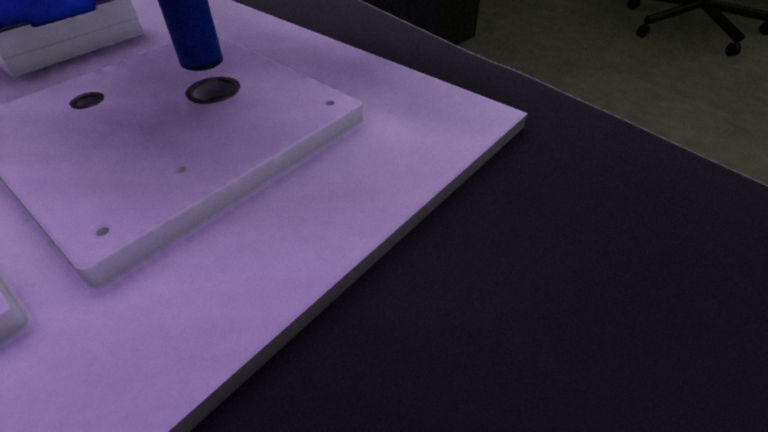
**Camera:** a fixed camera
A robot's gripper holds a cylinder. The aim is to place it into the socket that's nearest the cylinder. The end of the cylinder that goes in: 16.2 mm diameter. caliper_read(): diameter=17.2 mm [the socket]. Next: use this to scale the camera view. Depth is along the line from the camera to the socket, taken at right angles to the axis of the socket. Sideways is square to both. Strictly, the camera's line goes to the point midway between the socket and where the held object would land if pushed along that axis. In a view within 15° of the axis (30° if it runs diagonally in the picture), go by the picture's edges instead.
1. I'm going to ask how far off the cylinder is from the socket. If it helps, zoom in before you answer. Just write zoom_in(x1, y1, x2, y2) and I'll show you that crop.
zoom_in(150, 0, 320, 170)
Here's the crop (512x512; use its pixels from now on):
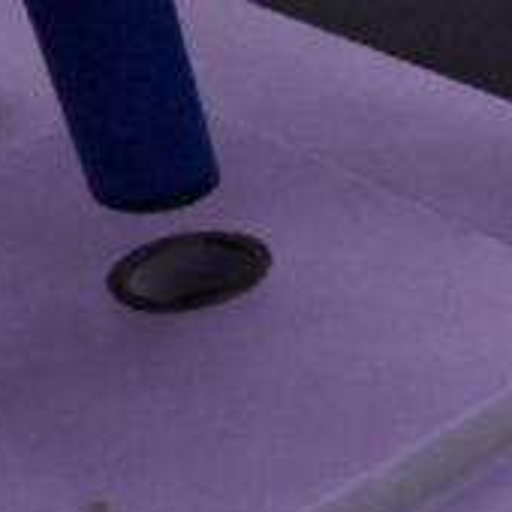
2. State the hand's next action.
Move the cylinder 0.8 mm to the right and 1.4 mm further from the camera. Then slide it straight in.
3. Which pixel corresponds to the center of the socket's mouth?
[190, 269]
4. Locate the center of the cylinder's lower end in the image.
[156, 186]
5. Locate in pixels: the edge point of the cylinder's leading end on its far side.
[148, 160]
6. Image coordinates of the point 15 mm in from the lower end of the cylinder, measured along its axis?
[120, 67]
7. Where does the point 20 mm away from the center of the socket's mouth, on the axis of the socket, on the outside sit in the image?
[144, 124]
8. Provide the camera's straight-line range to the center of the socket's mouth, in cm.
19.8 cm
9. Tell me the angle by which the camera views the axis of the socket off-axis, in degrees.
63 degrees
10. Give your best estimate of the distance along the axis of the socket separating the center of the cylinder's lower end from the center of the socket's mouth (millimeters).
12.7 mm
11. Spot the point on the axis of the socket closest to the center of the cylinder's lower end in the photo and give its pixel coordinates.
[162, 180]
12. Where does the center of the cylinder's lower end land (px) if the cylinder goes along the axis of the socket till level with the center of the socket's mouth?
[185, 275]
